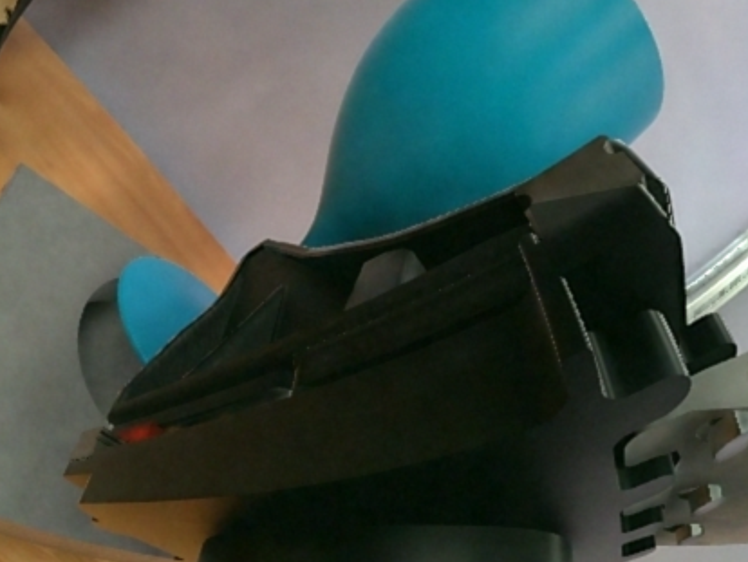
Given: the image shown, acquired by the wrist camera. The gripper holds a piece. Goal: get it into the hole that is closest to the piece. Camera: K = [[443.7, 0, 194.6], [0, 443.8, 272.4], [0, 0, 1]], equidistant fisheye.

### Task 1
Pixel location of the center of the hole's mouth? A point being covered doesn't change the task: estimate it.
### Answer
(163,364)
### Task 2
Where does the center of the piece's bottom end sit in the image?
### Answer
(202,344)
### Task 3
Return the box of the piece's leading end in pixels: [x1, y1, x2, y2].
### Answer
[115, 260, 272, 442]
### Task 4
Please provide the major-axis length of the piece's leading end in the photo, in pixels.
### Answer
218 px
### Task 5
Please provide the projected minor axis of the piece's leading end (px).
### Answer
102 px
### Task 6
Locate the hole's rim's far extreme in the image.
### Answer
(214,337)
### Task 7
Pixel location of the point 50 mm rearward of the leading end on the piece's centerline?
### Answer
(314,254)
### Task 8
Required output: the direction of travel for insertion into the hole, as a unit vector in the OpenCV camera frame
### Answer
[-0.69, 0.48, 0.54]
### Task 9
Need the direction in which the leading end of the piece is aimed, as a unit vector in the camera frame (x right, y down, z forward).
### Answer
[-0.69, 0.62, 0.37]
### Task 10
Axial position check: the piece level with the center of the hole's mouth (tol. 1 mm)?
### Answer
no
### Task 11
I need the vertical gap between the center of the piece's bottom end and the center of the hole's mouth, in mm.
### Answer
27.0 mm
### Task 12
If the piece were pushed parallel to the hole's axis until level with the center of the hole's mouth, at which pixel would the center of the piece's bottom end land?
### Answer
(153,371)
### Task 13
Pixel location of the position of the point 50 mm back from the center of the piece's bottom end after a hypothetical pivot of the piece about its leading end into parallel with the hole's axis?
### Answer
(322,276)
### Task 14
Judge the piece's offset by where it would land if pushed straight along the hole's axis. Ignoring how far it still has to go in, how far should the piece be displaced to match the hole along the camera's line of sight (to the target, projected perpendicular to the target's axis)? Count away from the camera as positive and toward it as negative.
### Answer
+7.3 mm
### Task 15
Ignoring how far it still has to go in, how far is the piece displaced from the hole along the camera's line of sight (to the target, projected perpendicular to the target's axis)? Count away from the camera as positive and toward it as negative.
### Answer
-7.3 mm
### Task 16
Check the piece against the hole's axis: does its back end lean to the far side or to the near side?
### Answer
far side
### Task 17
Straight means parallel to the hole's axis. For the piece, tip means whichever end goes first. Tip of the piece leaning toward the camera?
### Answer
Yes
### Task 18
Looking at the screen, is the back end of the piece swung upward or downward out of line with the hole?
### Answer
upward
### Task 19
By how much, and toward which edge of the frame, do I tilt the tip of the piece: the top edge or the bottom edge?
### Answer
8° toward the top edge
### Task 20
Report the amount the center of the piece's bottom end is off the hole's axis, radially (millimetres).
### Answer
7.3 mm
